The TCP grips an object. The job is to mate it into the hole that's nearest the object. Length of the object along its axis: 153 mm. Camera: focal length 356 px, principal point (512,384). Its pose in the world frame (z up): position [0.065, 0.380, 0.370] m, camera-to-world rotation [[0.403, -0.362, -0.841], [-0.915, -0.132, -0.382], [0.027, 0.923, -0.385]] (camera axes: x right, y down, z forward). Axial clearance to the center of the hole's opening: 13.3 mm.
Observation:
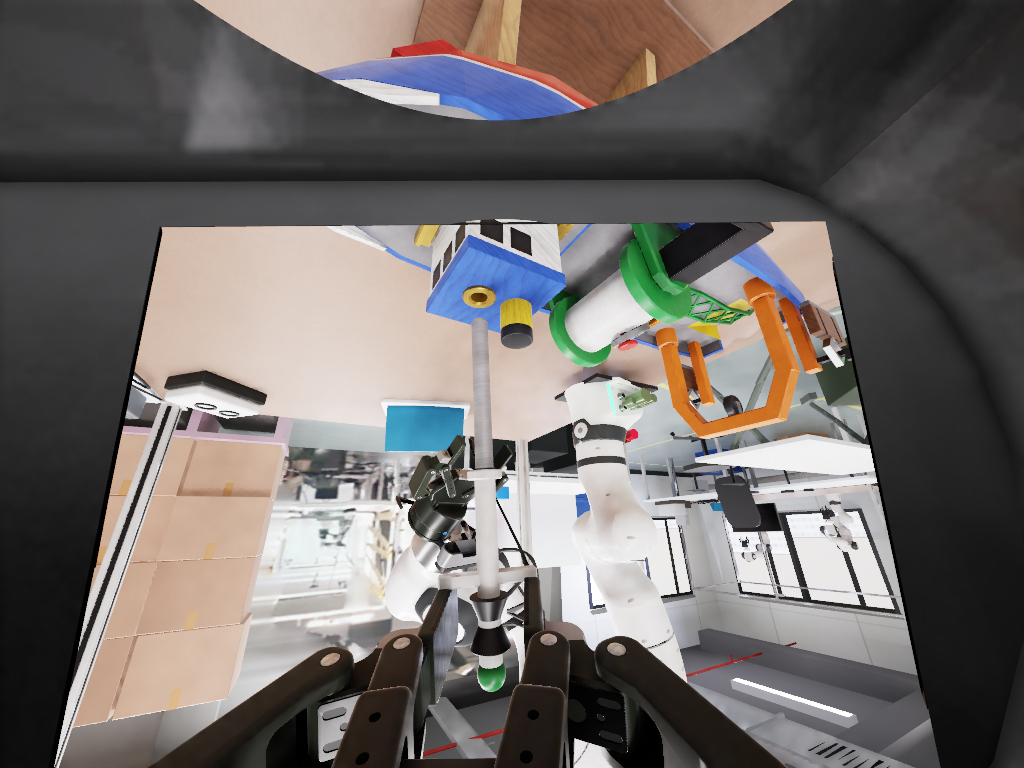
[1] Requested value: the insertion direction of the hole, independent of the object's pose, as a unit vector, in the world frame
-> [0.00, 0.00, -1.00]
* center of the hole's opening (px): (479,298)
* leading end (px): (479,319)
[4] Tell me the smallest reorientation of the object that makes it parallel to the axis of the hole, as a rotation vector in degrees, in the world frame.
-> [-4, 6, 0]
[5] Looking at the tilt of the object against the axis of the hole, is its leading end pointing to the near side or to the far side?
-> near side
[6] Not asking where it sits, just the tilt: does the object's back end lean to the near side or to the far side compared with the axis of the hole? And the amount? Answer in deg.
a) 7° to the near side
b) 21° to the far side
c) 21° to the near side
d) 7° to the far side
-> d
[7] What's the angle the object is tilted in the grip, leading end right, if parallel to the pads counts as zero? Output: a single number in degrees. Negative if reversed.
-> -1
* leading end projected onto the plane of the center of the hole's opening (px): (479,297)
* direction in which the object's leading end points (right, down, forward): [-0.06, -0.96, 0.26]
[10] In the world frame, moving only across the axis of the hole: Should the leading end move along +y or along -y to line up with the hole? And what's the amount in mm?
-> -y, 0.4 mm
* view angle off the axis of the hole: 54°
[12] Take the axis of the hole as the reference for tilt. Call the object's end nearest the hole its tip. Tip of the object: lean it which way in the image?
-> Right
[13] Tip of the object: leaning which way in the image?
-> Left
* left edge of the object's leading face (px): (471,319)
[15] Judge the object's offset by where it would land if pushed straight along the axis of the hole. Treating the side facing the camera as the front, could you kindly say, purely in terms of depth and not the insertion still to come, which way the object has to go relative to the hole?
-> Toward the back
